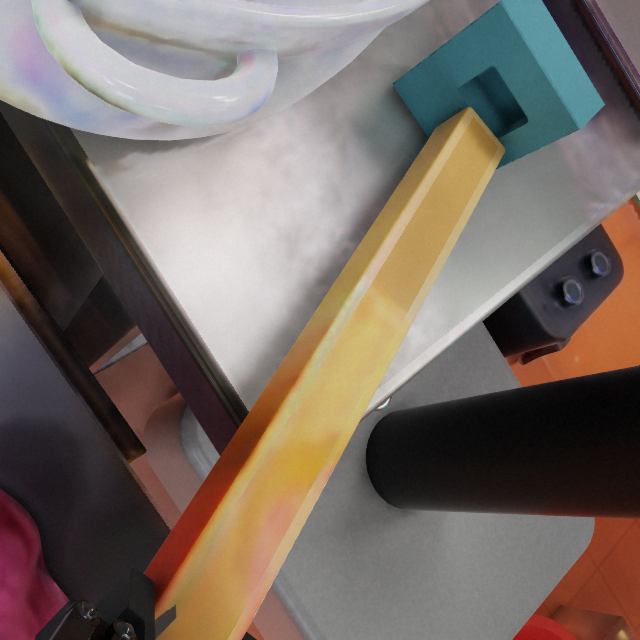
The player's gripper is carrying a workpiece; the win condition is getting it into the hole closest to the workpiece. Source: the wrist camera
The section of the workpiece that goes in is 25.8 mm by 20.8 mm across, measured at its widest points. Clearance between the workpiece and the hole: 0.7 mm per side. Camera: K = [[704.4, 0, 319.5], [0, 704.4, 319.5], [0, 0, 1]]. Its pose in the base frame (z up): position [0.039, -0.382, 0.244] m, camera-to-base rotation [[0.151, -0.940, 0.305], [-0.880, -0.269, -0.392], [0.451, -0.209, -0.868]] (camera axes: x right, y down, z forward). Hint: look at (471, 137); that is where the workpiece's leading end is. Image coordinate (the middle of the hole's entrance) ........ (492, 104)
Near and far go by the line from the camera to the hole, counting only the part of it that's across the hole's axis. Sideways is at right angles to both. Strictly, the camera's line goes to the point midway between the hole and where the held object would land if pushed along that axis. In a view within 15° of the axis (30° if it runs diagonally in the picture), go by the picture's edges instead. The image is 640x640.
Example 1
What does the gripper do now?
Tilt the workpiece's tail end 11.4 deg up in the image and 6.2 deg away from the camera, pivoting on its leading end. Shift the workpiece 4.3 mm up in the image and 16.9 mm towards the camera. Then slide it straight in.
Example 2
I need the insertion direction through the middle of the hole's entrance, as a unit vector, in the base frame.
[0.81, -0.59, 0.00]
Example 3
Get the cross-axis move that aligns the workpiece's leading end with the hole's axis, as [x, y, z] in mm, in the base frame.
[3.4, 4.7, 16.4]
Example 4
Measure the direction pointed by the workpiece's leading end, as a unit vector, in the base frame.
[0.90, -0.42, -0.12]
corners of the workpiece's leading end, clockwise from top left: (436, 126), (470, 103), (507, 148), (472, 168)
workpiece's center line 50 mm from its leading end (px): (428, 208)
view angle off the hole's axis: 40.4 deg
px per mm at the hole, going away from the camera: 2.0
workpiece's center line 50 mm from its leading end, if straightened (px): (403, 197)
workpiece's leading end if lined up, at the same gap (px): (488, 108)
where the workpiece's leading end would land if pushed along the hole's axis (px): (475, 133)
